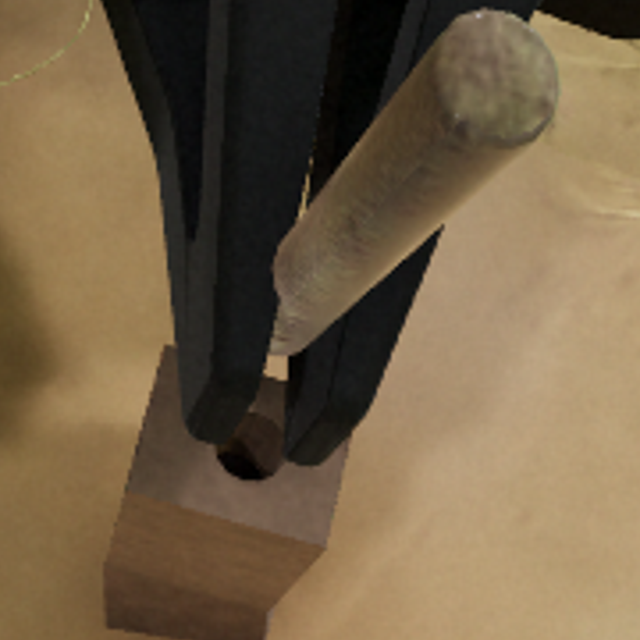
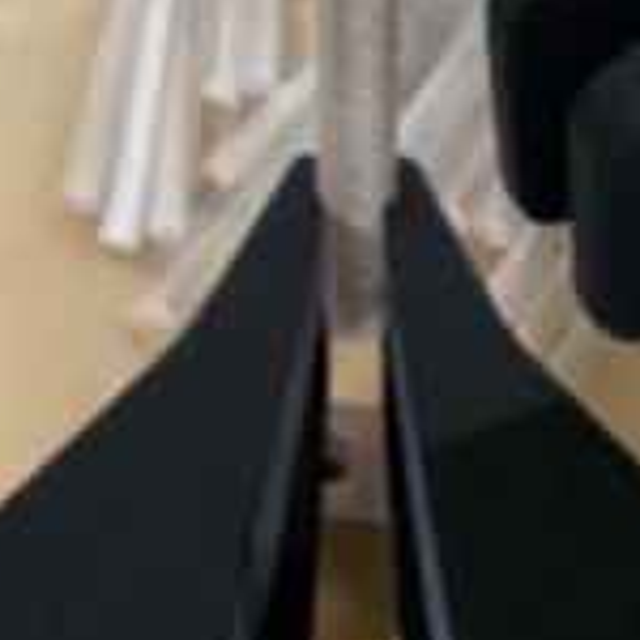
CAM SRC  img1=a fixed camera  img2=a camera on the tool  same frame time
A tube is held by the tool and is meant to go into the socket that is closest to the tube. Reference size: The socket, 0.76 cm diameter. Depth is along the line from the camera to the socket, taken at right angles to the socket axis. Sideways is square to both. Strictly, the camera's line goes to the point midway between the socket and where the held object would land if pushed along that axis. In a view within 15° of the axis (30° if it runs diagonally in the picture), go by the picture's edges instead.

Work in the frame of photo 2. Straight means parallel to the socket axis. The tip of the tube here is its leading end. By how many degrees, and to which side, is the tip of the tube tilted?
3° to the right

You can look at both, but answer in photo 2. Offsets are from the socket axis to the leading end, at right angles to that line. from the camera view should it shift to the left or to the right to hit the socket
to the left

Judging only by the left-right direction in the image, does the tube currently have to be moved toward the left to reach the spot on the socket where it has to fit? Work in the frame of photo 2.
Yes

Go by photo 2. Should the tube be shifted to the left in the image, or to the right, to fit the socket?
It should be shifted to the left.

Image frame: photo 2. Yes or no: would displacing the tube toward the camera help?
No

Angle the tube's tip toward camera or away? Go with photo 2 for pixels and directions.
away

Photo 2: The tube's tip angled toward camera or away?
toward
